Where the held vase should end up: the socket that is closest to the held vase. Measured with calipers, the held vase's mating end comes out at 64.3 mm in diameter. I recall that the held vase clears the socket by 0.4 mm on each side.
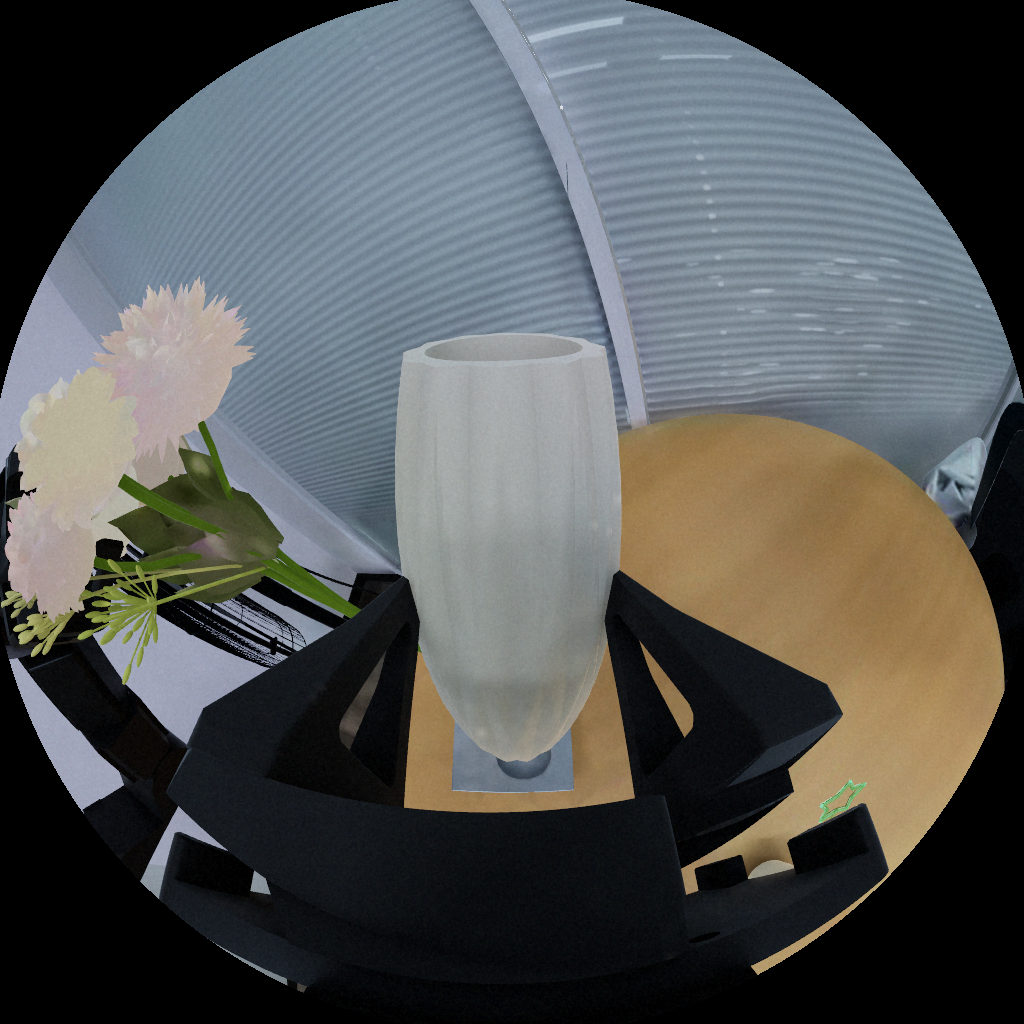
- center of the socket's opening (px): (523, 751)
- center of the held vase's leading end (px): (516, 727)
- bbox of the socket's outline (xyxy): [493, 723, 553, 779]
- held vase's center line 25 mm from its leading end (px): (516, 713)
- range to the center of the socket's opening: 42.2 cm
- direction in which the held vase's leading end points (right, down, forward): [0.02, 0.81, 0.58]
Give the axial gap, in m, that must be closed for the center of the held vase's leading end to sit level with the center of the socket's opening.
Hard to tell from nearly end-on: roughly 0.1730 to 0.2160 m. A side view would help.
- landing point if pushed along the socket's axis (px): (519, 751)
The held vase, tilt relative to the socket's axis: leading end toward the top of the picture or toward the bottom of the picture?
down
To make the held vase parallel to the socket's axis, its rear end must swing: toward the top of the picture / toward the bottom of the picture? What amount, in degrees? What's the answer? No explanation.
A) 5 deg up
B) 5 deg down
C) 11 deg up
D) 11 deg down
D
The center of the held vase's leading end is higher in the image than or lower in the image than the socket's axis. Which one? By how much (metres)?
0.0004 m lower
